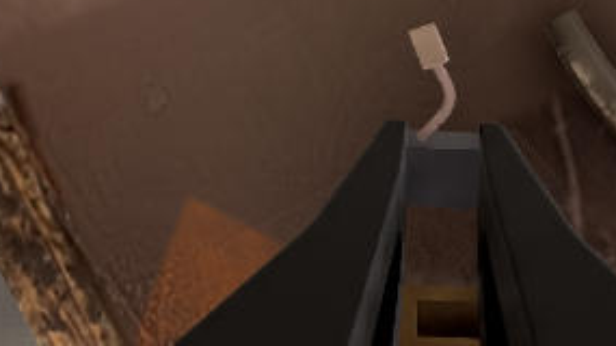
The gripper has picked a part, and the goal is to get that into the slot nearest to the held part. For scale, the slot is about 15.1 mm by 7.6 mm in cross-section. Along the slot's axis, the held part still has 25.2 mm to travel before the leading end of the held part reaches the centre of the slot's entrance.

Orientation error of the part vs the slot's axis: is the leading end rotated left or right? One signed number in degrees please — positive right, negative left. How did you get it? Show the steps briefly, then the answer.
Leading end at [442, 199]
20 mm back along its center line: [441, 77]
If it were straight, that would be at [443, 82]
The difference has a component of 2.5 px left
At about 7.03 px/mm, that's 2.5 / 7.03 = 0.4 mm
Its rear end leans asin(0.4 / 20) = 1° that way, so its leading end points right
Final answer: 1

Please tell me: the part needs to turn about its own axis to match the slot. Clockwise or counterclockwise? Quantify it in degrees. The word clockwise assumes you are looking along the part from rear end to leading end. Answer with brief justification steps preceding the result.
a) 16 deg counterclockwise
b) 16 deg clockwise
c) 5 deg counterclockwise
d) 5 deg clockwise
Across its leading end, its midline runs from [401, 196] to [483, 201]
Matched to the slot, that would run from [401, 198] to [483, 199]
So it's rolled about 5° clockwise
Final answer: c

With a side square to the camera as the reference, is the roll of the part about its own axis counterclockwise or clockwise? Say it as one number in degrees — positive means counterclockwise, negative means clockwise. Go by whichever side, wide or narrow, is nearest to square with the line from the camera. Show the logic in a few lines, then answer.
Across its leading end, its midline runs from [401, 196] to [483, 201]
Square to the camera, that would run from [401, 199] to [483, 199]
So it's rolled about 6° clockwise
Final answer: -6

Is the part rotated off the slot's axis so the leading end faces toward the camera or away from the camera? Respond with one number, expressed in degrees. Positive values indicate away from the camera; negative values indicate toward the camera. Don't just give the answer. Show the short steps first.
If it were straight, the part would be seen about 52° from end-on
It's seen about 56° from end-on
Its rear end leans 56 - 52 = 4° away from the camera, so its leading end points toward the camera
Final answer: -4

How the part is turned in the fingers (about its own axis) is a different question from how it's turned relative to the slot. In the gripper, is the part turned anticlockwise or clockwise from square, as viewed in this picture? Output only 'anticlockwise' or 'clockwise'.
clockwise

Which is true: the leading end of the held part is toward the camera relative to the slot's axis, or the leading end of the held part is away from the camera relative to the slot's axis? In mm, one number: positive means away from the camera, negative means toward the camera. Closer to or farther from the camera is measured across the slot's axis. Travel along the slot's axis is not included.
-1.8

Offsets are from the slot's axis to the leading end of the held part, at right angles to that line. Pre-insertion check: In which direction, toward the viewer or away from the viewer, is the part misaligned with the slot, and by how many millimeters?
Toward the viewer, 1.8 mm

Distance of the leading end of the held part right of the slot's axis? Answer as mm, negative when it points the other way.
-3.3

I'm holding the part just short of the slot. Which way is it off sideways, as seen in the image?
Left.
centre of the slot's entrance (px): [461, 319]
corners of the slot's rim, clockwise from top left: [416, 299], [506, 303], [509, 340], [414, 336]
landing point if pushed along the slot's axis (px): [441, 327]
